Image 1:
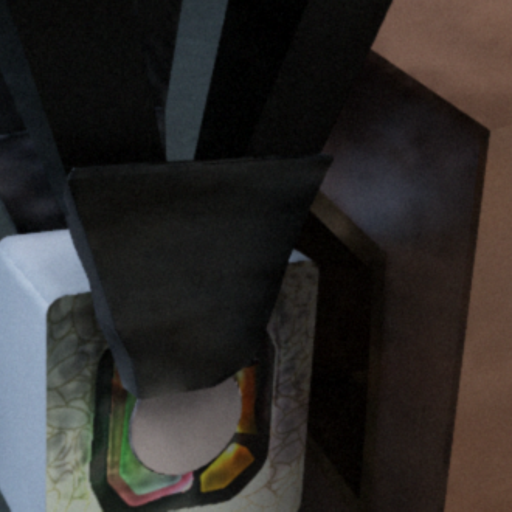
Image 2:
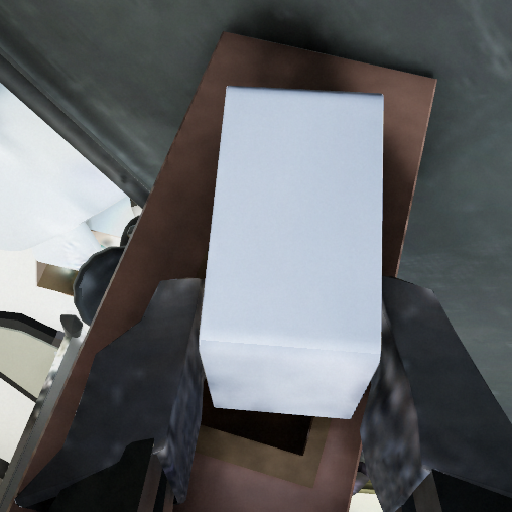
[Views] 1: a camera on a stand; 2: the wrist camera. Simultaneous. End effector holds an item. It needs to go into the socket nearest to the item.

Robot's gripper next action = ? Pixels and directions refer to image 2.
Swing the item's tail end 2 degrees right and 10 degrees away from the camera, pivoting on its leading end. Turn it 11 degrees clockwise, as seen from its tail end. Move the item 3.3 mm left and 2.0 mm toward the camera. Then push it straight in.
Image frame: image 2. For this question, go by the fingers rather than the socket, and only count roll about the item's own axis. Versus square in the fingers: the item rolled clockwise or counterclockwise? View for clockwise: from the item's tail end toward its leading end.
clockwise
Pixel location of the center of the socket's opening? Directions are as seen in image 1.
(322, 343)
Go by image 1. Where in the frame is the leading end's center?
(270, 358)
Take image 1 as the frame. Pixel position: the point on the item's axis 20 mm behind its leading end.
(142, 383)
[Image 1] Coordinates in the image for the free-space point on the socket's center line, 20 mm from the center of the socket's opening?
(194, 387)
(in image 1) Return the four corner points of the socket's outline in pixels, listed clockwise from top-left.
(282, 183), (374, 273), (360, 501), (281, 397)
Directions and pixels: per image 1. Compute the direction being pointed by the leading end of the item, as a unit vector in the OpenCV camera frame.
[0.87, -0.09, 0.49]
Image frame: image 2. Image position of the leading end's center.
(288, 302)
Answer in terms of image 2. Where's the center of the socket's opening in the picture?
(265, 327)
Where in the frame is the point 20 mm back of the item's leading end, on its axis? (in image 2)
(292, 257)
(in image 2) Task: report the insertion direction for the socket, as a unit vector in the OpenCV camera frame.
[-0.02, 0.57, 0.82]
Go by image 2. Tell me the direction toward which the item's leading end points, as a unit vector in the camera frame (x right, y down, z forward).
[0.05, 0.43, 0.90]
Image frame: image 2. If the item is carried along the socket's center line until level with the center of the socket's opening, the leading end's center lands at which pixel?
(284, 320)
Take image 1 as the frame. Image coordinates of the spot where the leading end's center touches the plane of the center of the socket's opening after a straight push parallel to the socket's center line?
(311, 344)
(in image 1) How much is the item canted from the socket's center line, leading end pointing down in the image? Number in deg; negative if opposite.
7
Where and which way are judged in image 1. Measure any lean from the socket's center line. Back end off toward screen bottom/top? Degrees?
Toward screen top, 7°
